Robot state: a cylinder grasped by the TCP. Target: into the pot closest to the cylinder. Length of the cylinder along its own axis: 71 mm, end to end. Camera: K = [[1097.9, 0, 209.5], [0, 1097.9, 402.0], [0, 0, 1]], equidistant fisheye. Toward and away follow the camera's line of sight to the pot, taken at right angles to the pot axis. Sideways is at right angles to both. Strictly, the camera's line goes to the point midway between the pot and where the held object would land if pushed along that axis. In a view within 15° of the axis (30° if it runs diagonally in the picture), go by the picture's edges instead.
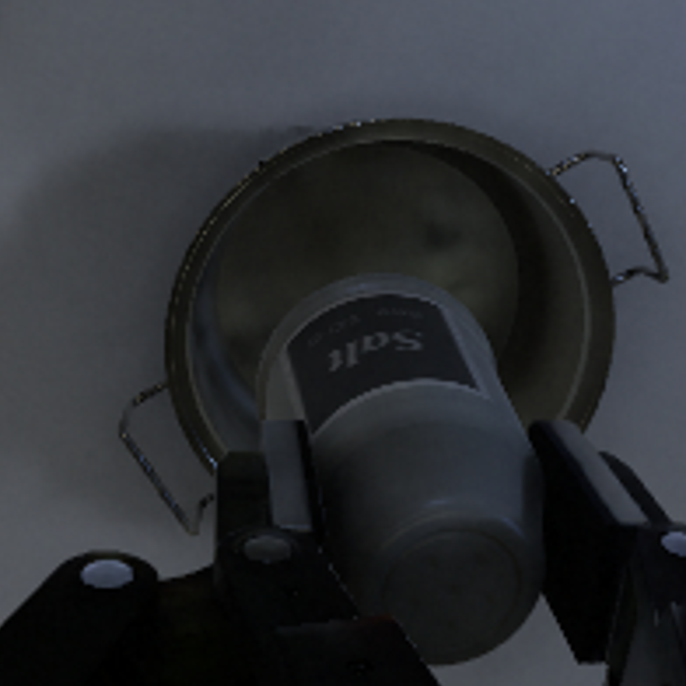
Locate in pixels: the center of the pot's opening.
(396, 350)
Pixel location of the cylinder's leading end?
(375, 386)
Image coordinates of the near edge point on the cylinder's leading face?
(328, 282)
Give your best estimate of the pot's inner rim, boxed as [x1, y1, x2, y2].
[174, 130, 604, 542]
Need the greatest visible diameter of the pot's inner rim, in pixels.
435 px
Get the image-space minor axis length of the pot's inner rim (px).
405 px
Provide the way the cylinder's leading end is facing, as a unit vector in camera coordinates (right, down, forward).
[0.00, -0.39, 0.92]
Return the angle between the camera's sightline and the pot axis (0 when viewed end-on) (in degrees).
22.7°
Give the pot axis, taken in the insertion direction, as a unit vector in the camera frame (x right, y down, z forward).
[-0.01, -0.39, 0.92]
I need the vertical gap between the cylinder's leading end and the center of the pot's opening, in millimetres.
27.3 mm
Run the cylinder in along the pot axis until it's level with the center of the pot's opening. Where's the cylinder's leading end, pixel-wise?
(356, 338)
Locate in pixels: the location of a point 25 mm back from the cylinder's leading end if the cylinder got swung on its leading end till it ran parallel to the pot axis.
(397, 442)
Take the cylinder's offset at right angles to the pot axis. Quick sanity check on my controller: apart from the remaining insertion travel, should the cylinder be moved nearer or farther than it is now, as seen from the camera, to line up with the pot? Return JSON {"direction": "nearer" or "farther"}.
{"direction": "farther"}
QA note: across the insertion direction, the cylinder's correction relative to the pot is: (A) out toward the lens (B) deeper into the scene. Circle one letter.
B
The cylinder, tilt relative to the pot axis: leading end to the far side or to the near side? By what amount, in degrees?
0.0°
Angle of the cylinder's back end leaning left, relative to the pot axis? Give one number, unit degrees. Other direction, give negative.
0.4
